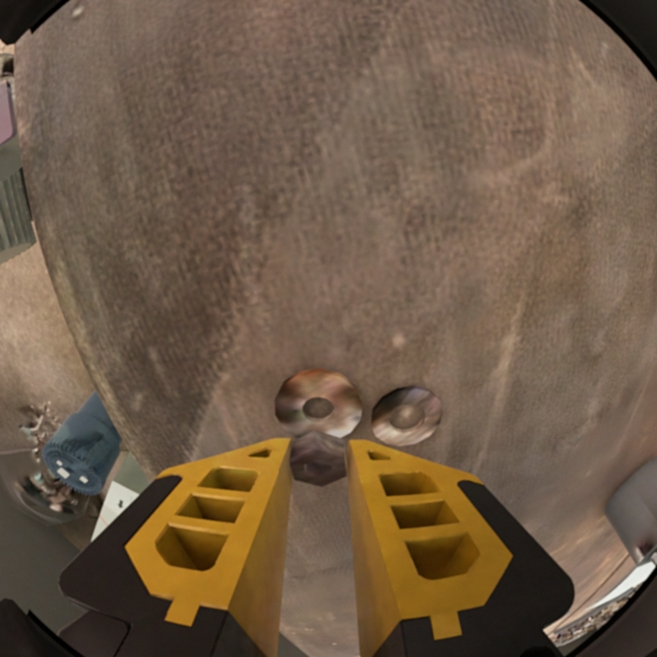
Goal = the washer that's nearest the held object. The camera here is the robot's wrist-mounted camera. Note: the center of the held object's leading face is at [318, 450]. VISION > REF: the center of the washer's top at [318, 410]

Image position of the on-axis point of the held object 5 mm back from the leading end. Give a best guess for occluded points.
[318, 464]

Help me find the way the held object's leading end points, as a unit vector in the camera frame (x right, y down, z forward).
[0.00, -0.47, 0.88]

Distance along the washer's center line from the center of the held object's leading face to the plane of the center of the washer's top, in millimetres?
19.6 mm

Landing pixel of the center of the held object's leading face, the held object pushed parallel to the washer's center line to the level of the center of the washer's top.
[318, 411]

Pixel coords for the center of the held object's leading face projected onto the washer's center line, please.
[318, 450]

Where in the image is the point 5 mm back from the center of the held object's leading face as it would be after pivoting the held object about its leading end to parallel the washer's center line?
[318, 463]

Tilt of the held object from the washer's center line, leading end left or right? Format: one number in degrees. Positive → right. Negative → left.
1

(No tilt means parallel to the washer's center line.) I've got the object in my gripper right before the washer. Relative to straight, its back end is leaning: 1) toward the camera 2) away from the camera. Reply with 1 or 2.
2

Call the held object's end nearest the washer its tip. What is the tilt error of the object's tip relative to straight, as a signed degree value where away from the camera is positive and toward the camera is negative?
-5°
